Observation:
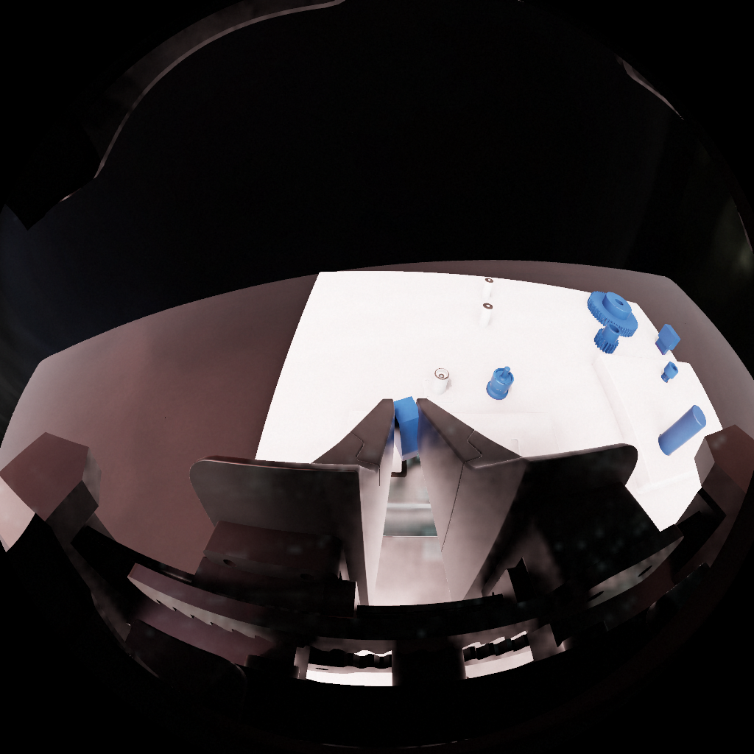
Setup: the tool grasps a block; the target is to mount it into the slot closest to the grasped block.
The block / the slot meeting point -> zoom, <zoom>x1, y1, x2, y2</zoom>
<zoom>320, 390, 440, 510</zoom>
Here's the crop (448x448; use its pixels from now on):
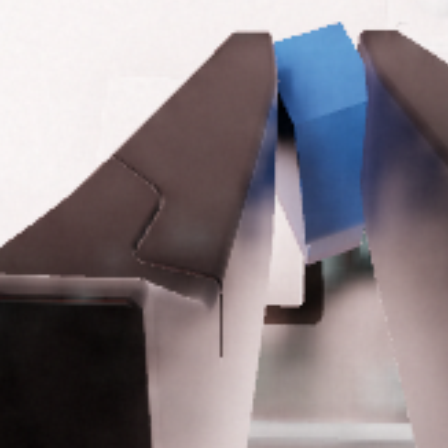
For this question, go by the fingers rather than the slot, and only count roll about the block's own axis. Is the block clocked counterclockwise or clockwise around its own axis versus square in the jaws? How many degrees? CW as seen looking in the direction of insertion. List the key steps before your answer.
Across its lower end, its midline runs from (277, 199) to (329, 181)
Square in the fingers, that would run from (275, 190) to (331, 189)
So it's rolled about 20° counterclockwise
Final answer: counterclockwise, 20°
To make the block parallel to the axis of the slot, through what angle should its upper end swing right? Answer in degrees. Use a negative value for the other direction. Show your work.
Lower end at (303, 190)
20 mm back along its center line: (314, 101)
If it were straight, that would be at (313, 104)
The difference has a component of 1.5 px right
At about 9.76 px/mm, that's 1.5 / 9.76 = 0.2 mm
Its upper end leans asin(0.2 / 20) = 1° that way, so its lower end points left
Final answer: -1
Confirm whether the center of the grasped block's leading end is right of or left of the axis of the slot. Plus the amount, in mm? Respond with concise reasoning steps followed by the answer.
Lower end at (303, 190), slot at (276, 236)
Gap along the axis ≈ 14.7 mm
Pushed straight in, it lands at (297, 239)
Its miss has a component of 22.1 px right
Scale that way ≈ 7.66 px/mm
Offset = 22.1 / 7.66 = 2.9 mm
Final answer: right, 2.9 mm
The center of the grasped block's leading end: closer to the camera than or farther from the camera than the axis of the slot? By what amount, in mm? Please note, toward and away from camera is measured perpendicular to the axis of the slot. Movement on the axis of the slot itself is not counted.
closer, 0.2 mm
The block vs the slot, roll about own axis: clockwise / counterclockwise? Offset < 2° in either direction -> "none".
counterclockwise
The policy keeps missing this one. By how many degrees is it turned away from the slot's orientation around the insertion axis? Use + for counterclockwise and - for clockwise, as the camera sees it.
23°
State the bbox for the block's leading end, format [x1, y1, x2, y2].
[250, 120, 360, 265]
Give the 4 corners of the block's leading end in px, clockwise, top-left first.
(250, 136), (300, 120), (360, 246), (306, 265)
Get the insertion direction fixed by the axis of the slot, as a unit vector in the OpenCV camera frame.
[0.02, 0.63, 0.78]
